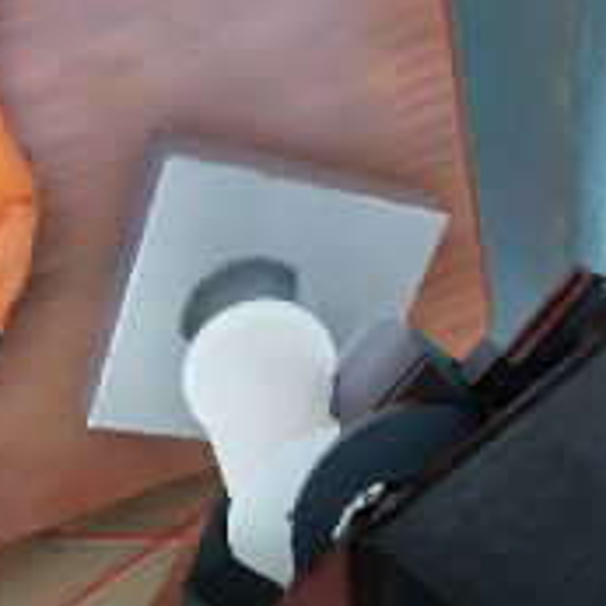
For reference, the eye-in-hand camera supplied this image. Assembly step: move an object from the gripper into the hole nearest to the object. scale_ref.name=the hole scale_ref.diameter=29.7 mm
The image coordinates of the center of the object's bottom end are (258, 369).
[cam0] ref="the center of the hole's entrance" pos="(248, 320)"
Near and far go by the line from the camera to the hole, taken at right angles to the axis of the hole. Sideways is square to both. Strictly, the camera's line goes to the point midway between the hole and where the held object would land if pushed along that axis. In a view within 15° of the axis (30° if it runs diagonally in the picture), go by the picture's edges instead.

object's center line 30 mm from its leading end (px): (298, 450)
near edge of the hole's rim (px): (219, 266)
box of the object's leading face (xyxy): [182, 297, 332, 437]
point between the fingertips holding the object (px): (336, 471)
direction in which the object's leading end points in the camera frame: [-0.21, -0.40, 0.89]
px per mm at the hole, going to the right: 4.7
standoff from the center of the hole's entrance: 27.3 mm
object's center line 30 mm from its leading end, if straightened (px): (310, 465)
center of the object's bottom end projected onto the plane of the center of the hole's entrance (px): (222, 301)
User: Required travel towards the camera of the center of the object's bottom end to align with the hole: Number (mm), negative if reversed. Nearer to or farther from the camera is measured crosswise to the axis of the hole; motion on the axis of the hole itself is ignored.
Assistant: -7.3
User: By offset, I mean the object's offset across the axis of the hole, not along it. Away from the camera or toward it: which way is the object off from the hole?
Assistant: toward
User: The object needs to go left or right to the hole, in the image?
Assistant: Right
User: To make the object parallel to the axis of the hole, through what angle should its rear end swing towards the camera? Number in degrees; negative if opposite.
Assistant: -7
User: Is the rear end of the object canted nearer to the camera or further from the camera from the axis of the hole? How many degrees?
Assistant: nearer, 7°
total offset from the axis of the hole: 7.8 mm
